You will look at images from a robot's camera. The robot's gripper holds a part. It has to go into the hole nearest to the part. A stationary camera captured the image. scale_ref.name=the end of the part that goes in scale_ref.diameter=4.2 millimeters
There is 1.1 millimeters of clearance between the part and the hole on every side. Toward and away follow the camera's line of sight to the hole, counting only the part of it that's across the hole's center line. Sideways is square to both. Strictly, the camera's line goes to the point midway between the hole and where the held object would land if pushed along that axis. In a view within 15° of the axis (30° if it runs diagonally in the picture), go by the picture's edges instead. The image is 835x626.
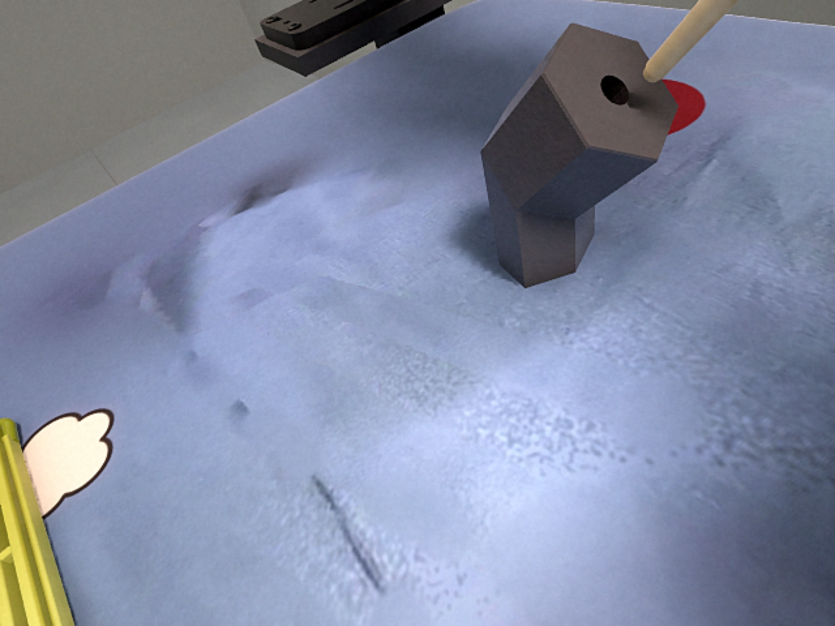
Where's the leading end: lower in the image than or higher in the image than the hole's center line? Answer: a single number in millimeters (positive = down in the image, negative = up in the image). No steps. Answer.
2.6
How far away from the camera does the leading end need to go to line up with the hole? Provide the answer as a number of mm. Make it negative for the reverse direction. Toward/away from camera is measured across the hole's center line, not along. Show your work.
Leading end at (649, 76), hole at (615, 90)
Gap along the axis ≈ 5.6 mm
Pushed straight in, it lands at (627, 96)
Its miss has a component of 4.9 px away from the camera
Scale that way ≈ 3.52 px/mm
Offset = 4.9 / 3.52 = 1.4 mm
=> -1.4
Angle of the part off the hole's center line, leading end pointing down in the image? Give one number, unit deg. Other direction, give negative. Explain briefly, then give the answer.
Leading end at (649, 76)
10 mm back along its center line: (693, 28)
If it were straight, that would be at (697, 32)
The difference has a component of 5.9 px up in the image
At about 6.24 px/mm, that's 5.9 / 6.24 = 0.9 mm
Its back end leans asin(0.9 / 10) = 5° that way, so its leading end points down in the image
=> 5
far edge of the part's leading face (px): (654, 71)
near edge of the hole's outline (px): (606, 98)
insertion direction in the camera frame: [-0.32, 0.25, 0.91]
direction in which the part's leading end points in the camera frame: [-0.27, 0.33, 0.91]
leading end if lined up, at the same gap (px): (636, 69)
